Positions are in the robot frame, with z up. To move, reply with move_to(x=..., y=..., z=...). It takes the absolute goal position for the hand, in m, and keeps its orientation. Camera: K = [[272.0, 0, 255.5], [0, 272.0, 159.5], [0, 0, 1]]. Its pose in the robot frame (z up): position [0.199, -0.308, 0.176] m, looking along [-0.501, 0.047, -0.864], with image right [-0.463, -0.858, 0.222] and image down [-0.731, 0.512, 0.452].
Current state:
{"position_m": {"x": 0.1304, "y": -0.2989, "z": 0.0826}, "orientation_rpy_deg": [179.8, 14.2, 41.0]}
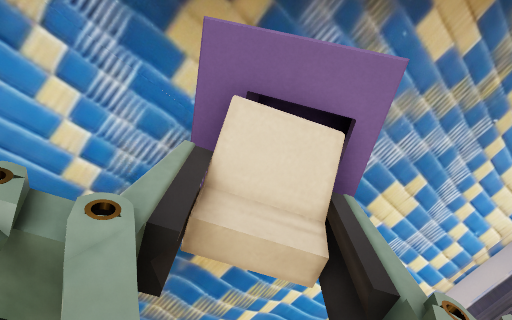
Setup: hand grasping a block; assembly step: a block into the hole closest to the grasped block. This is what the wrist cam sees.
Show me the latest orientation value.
[179.8, 14.2, 41.0]
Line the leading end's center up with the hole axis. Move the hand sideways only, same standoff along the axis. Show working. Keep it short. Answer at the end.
Now at {"x": 0.1304, "y": -0.2989, "z": 0.0826}
Move by {"x": -0.0019, "y": -0.0028, "z": 0.0021}
x: 0.1304 - 0.0019 = 0.1285
y: -0.2989 - 0.0028 = -0.3017
z: 0.0826 + 0.0021 = 0.0847
Answer: move_to(x=0.1285, y=-0.3017, z=0.0847)
